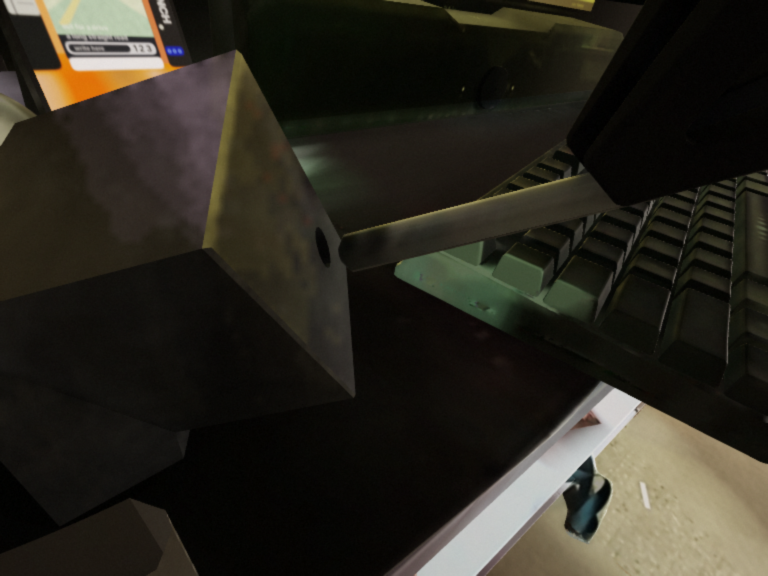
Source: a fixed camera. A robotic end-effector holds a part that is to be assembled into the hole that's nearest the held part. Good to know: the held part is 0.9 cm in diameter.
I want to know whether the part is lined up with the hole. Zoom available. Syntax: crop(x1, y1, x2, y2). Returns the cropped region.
crop(270, 150, 470, 350)
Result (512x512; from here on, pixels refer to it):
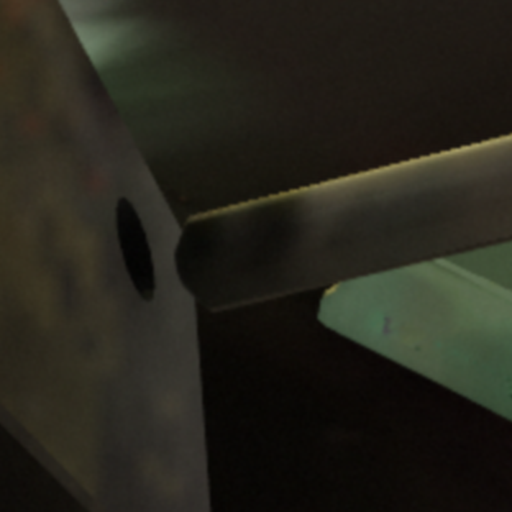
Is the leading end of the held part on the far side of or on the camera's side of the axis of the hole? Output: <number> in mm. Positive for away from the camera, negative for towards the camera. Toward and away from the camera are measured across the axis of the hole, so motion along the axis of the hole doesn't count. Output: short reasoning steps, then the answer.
Leading end at (181, 269), hole at (136, 249)
Gap along the axis ≈ 3.1 mm
Pushed straight in, it lands at (150, 277)
Its miss has a component of 6.9 px away from the camera
Scale that way ≈ 2.78 px/mm
Offset = 6.9 / 2.78 = 2.5 mm
Answer: 2.5
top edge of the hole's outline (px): (122, 196)
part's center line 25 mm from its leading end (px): (445, 204)
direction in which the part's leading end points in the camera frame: [-0.96, 0.22, 0.15]
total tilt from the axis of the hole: 0°
